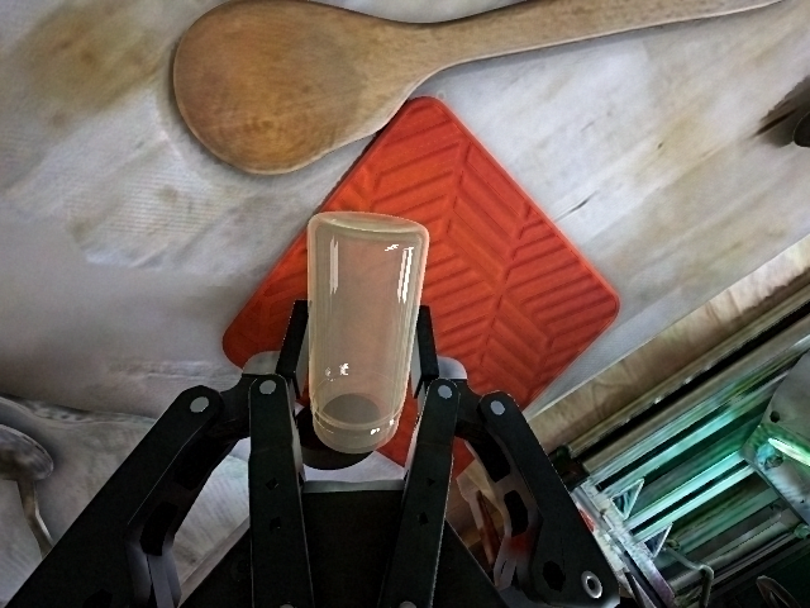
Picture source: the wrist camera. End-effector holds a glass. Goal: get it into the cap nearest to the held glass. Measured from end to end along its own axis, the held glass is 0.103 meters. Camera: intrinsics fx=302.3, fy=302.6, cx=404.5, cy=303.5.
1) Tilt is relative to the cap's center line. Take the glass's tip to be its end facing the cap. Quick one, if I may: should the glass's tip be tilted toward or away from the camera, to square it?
Toward
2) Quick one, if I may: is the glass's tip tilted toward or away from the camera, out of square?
Away
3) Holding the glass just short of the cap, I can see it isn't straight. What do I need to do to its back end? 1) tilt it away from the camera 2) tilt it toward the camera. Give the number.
1
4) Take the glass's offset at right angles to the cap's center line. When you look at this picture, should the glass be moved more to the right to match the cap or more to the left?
left
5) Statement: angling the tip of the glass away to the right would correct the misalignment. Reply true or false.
true
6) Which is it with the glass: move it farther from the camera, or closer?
Move it farther from the camera, 12 mm.
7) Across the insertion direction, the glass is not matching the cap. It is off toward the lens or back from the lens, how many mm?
Toward the lens, 12 mm.
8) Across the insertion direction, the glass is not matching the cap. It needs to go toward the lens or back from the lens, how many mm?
Back from the lens, 12 mm.
